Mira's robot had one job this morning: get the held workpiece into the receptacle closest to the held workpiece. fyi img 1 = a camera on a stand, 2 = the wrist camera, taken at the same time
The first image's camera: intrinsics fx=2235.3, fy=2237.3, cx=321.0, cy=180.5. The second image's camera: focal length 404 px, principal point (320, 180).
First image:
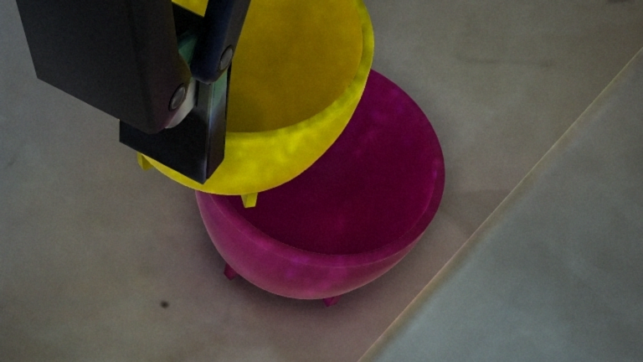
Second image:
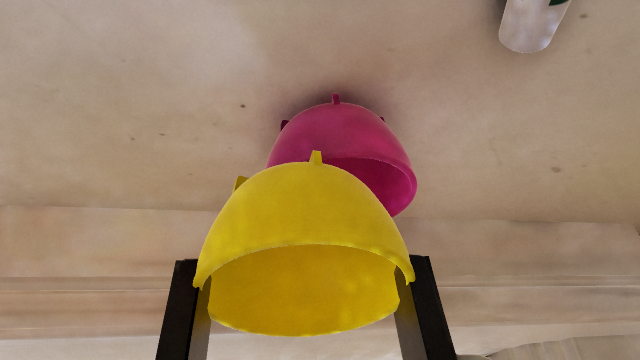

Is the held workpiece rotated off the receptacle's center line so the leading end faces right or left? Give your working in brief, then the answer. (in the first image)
Leading end at (226, 129)
20 mm back along its center line: (232, 73)
If it were straight, that would be at (243, 78)
The difference has a component of 12.0 px left
At about 4.6 px/mm, that's 12.0 / 4.6 = 2.6 mm
Its back end leans asin(2.6 / 20) = 7° that way, so its leading end points right
Answer: right
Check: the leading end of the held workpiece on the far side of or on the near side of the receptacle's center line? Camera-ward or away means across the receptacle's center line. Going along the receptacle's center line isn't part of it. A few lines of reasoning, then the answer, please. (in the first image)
The first image: leading end at (226, 129), receptacle at (323, 153)
The second image: leading end at (301, 197), receptacle at (339, 200)
Let g be the gap along the axis, d the offset away from the first image's camera, and s the offset to the right in the first image
s ≈ -22.6 mm
In the first image it looks -3.0 mm out along the axis: 0.59 g + 0.8 d + 0.03 s = -3.0
In the second image it looks -2.2 mm out along the axis: 0.87 g - 0.04 d + 0.5 s = -2.2
Solving: g = 10.0 mm, d = -10.3 mm
Answer: near side
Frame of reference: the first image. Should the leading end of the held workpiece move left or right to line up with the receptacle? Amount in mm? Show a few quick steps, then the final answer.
Leading end at (226, 129), receptacle at (323, 153)
Gap along the axis ≈ 9.9 mm
Pushed straight in, it lands at (218, 154)
Its miss has a component of 98.3 px left
Scale that way ≈ 4.35 px/mm
Offset = 98.3 / 4.35 = 22.6 mm
Answer: right, 22.6 mm
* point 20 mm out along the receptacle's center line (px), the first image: (342, 104)
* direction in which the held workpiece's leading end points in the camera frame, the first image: [-0.10, 0.59, 0.80]
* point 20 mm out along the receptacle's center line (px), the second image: (345, 249)
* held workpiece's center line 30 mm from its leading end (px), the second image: (305, 283)
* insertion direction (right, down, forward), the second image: [-0.07, -0.84, 0.54]
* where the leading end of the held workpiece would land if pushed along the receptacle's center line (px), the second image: (300, 172)
